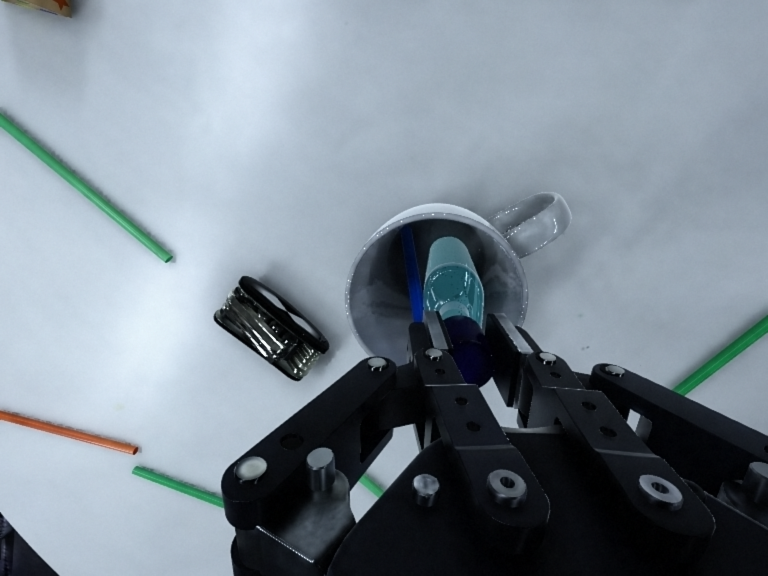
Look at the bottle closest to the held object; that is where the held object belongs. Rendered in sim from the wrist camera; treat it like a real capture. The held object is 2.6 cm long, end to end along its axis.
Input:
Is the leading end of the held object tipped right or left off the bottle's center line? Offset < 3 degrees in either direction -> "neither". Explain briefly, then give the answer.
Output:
Leading end at (457, 337)
20 mm back along its center line: (464, 359)
If it were straight, that would be at (460, 358)
The difference has a component of 3.8 px right
At about 2.47 px/mm, that's 3.8 / 2.47 = 1.5 mm
Its tail end leans asin(1.5 / 20) = 4° that way, so its leading end points left
Answer: left
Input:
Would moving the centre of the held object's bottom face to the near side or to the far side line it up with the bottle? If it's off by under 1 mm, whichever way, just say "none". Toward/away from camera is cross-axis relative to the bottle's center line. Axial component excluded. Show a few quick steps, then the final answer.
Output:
Leading end at (457, 337), bottle at (453, 315)
Gap along the axis ≈ 19.3 mm
Pushed straight on, it lands at (456, 320)
Its miss has a component of 5.0 px to the far side
Scale that way ≈ 1.82 px/mm
Offset = 5.0 / 1.82 = 2.7 mm
Answer: near side
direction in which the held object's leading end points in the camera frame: [0.06, -0.34, 0.94]
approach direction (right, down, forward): [0.14, -0.31, 0.94]
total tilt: 5 degrees
